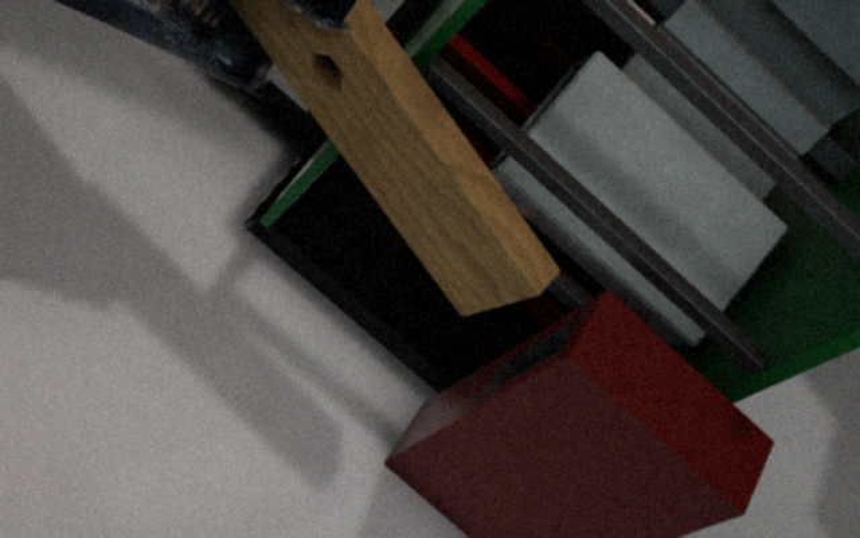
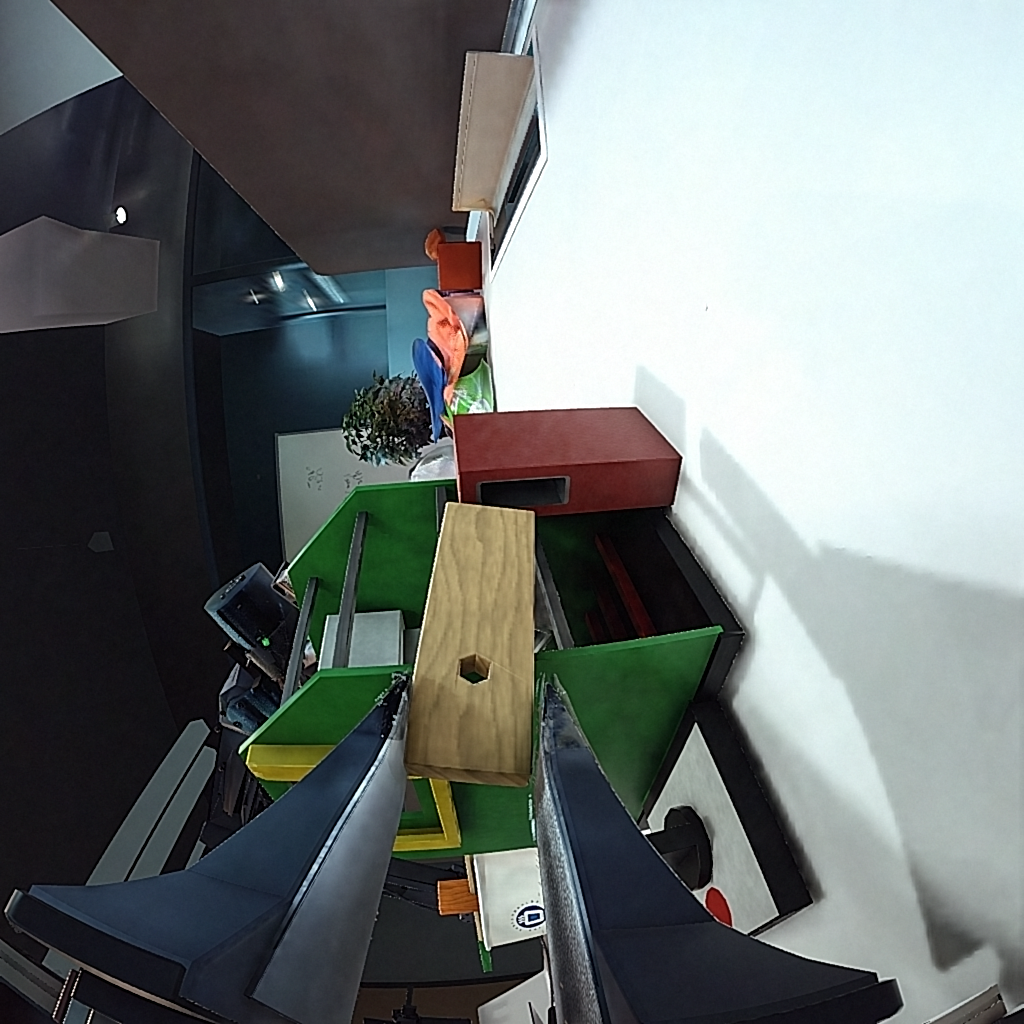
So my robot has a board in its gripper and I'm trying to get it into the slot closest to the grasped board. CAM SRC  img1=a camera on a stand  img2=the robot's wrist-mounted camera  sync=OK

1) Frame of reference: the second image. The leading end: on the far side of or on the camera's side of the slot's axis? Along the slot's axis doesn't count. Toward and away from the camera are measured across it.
Camera's side

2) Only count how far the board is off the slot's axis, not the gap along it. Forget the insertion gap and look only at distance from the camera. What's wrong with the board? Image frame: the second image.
Too close to the camera.

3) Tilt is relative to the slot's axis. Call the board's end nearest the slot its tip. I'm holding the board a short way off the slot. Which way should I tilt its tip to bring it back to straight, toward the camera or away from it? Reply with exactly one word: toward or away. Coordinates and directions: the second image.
away

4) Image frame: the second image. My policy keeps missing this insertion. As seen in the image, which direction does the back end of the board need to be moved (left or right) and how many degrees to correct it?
Right, 11 degrees

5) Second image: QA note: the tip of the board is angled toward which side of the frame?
Right

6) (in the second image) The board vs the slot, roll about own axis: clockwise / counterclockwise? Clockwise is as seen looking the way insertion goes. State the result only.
Clockwise

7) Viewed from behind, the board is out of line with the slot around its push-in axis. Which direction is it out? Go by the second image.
Clockwise

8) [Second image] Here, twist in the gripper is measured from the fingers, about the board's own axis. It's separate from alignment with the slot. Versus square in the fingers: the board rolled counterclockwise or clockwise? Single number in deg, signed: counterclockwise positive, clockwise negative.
-5

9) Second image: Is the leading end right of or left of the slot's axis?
Left

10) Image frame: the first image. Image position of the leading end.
[510, 295]

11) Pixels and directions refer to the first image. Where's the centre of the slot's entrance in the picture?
[529, 357]

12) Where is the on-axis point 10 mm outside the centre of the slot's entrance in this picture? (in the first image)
[494, 325]

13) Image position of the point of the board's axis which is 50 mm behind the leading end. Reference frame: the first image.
[359, 87]

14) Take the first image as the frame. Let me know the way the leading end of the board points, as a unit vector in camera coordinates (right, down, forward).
[0.58, 0.79, 0.20]

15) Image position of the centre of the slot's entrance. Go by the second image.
[523, 493]

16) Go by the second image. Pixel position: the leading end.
[489, 515]

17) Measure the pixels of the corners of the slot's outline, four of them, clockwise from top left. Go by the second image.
[480, 483], [565, 477], [564, 502], [481, 509]

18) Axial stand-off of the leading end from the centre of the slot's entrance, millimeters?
13.7 mm

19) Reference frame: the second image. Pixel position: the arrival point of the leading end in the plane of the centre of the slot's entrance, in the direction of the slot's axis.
[485, 492]

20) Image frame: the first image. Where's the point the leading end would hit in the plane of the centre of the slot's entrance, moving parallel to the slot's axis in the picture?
[561, 341]

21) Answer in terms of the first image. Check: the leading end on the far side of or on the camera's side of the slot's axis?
Camera's side

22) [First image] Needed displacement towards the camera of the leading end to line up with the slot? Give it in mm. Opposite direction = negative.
-10.7
